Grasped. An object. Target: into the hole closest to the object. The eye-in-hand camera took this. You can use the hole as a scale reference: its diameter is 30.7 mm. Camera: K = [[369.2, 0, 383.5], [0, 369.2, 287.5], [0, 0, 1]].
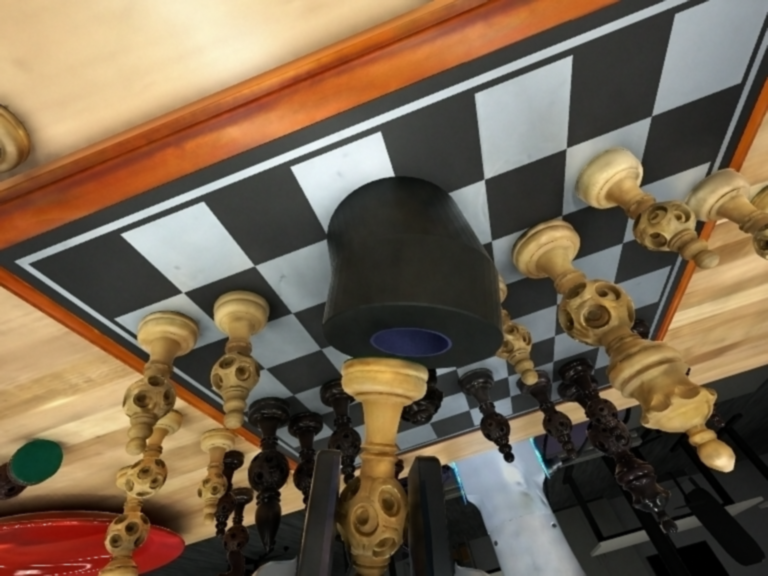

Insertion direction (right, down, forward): [0.08, -0.88, 0.48]
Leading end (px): [385, 366]
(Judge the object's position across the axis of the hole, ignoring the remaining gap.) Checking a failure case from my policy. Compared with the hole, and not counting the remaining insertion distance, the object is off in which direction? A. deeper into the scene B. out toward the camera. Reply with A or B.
B
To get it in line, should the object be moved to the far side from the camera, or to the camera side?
To the far side from the camera, 22 mm.
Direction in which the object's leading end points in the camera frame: [0.07, -0.90, 0.43]
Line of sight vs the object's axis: 77°
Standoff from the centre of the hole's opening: 17 mm
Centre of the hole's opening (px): [410, 343]
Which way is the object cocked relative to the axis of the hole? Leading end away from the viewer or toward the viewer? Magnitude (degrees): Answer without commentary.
3° toward
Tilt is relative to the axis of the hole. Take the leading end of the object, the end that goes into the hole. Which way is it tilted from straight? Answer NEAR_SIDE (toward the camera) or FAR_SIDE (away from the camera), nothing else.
NEAR_SIDE
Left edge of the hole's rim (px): [373, 340]
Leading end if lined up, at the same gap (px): [408, 384]
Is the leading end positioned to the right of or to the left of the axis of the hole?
Left
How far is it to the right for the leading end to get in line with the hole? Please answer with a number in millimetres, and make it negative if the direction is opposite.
9
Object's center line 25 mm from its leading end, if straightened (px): [379, 446]
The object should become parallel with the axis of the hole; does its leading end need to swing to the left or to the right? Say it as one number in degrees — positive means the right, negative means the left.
1
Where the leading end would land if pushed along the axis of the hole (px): [388, 320]
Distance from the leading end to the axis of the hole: 24 mm
